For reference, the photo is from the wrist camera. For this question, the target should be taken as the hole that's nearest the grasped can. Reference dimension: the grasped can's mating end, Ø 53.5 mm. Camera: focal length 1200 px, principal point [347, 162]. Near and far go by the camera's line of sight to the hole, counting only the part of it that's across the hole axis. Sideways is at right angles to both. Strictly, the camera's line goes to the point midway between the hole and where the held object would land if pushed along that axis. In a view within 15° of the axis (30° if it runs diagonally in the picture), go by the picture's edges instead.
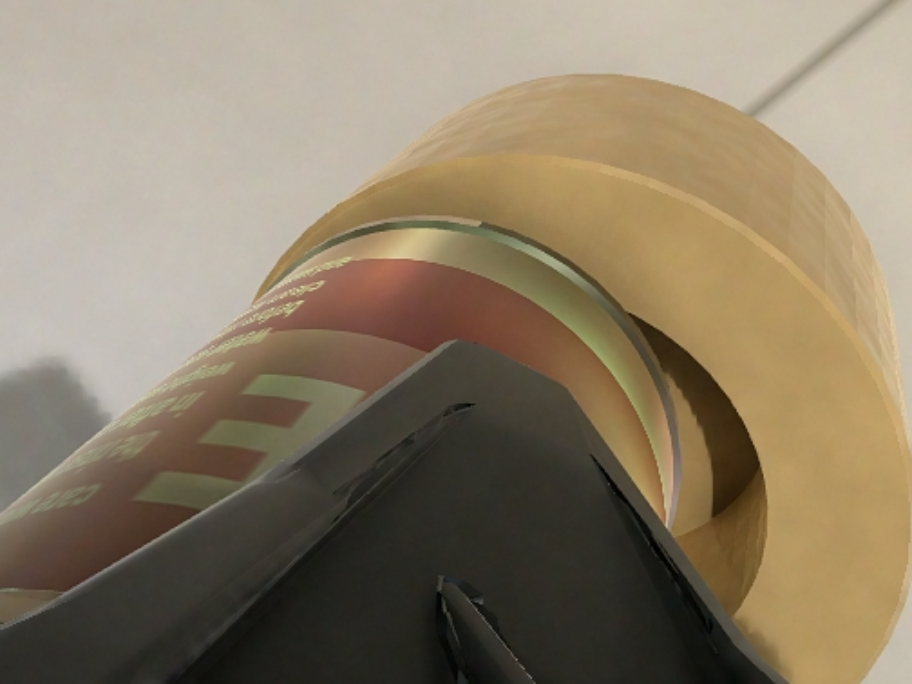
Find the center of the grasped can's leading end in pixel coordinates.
[444, 436]
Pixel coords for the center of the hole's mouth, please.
[535, 489]
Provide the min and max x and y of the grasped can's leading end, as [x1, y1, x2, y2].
[233, 215, 681, 643]
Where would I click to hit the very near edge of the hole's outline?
[629, 312]
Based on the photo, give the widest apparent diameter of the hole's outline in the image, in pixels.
454 px
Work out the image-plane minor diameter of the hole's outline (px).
373 px
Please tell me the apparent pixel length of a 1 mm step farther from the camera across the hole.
6.7
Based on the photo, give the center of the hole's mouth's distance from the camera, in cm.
15.9 cm
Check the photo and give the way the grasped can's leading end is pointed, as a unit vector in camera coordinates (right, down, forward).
[0.32, -0.22, 0.92]
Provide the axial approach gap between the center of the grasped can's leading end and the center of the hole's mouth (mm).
12.5 mm
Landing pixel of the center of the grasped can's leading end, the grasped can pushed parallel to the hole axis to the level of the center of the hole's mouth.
[472, 388]
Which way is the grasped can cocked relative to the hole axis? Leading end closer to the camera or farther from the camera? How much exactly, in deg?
Farther, 4°
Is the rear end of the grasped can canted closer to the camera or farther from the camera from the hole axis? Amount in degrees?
Closer, 4°
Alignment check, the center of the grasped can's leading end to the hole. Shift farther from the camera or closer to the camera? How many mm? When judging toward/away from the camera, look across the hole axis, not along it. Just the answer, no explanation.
Farther, 8.6 mm
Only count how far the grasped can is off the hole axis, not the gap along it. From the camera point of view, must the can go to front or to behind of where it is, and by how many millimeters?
To behind, 8.6 mm
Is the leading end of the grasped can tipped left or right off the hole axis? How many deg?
Left, 1°
